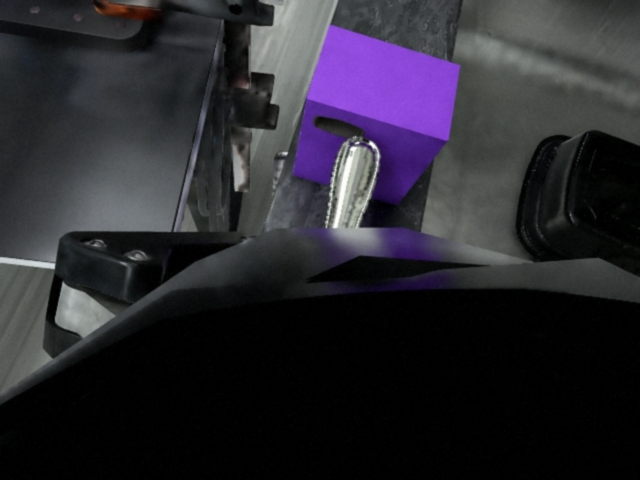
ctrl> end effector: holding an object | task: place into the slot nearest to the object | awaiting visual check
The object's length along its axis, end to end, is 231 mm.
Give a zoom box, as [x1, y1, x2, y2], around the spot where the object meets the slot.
[290, 100, 450, 260]
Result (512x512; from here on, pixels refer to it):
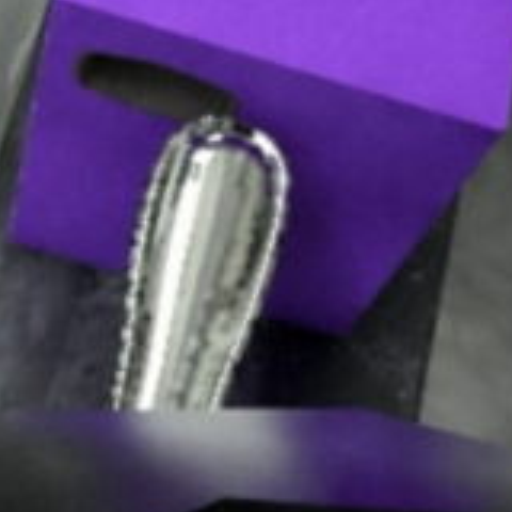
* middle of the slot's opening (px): [156, 89]
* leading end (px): [234, 125]
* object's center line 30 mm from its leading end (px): [184, 320]
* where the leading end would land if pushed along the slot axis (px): [237, 115]
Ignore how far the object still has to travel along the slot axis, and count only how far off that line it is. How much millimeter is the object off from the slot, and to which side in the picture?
12.0 mm to the right
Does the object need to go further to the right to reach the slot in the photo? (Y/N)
N
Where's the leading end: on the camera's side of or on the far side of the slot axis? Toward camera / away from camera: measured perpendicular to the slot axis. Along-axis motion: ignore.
far side
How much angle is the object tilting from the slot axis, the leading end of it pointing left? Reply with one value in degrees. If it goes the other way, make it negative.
0
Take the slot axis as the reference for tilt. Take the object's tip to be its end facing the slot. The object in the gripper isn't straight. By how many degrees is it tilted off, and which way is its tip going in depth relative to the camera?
8°, tip toward the camera
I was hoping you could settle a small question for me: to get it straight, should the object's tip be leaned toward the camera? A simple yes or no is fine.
No
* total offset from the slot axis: 12.1 mm
